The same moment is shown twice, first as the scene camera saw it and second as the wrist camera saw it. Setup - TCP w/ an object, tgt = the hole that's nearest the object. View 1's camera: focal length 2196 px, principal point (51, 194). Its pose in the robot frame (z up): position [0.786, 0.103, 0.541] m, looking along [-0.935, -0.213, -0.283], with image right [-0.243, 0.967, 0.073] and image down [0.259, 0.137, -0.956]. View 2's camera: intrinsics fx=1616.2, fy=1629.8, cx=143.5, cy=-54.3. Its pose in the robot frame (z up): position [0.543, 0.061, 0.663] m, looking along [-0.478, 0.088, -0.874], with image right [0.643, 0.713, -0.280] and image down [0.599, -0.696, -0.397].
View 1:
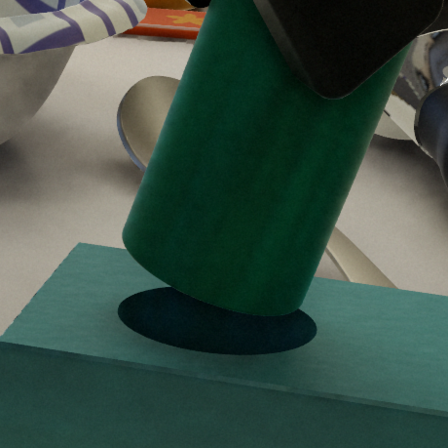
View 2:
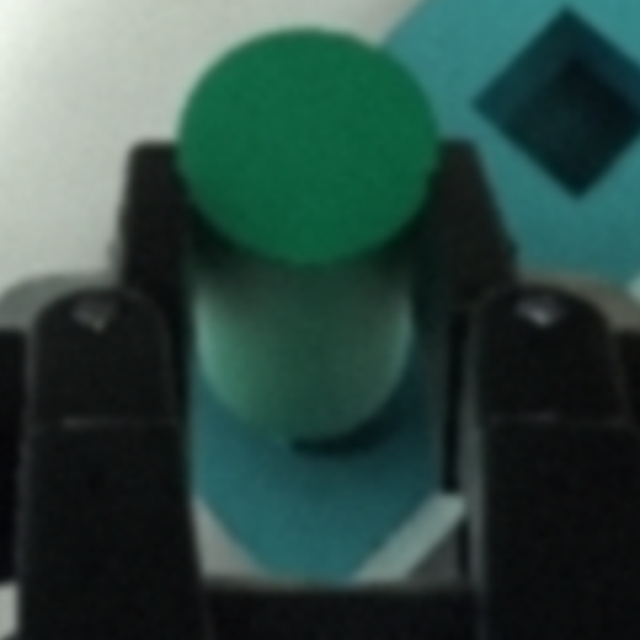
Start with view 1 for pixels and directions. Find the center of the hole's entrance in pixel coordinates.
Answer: (217, 318)
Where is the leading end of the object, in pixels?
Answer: (211, 268)
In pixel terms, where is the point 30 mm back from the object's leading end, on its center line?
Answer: (285, 83)
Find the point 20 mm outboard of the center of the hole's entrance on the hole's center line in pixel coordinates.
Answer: (230, 187)
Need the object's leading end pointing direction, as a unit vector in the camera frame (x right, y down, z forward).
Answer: [-0.33, 0.88, 0.34]
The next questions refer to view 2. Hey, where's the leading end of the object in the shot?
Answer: (301, 337)
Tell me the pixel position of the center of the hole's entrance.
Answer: (331, 348)
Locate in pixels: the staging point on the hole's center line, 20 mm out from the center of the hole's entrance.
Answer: (303, 320)
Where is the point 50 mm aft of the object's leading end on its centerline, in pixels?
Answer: (306, 174)
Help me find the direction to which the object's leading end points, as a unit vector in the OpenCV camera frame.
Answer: [0.07, 0.56, 0.83]
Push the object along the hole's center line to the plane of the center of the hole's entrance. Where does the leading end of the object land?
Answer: (310, 346)
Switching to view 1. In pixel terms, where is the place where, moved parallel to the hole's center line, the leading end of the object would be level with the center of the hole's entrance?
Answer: (207, 312)
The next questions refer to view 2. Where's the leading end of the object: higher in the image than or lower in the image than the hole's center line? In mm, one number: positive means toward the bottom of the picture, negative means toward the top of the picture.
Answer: 0
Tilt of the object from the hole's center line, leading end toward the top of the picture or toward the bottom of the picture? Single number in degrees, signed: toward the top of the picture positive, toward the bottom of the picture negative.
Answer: -10
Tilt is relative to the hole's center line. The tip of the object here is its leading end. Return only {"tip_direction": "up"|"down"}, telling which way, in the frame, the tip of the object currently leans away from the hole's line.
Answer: {"tip_direction": "down"}
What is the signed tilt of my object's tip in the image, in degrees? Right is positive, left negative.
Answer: -12°
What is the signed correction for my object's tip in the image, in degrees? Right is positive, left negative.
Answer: 12°
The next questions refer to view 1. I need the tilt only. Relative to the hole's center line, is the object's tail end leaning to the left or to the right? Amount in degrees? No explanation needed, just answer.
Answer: Right, 15°
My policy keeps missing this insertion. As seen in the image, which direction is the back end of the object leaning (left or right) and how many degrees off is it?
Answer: Right, 15 degrees
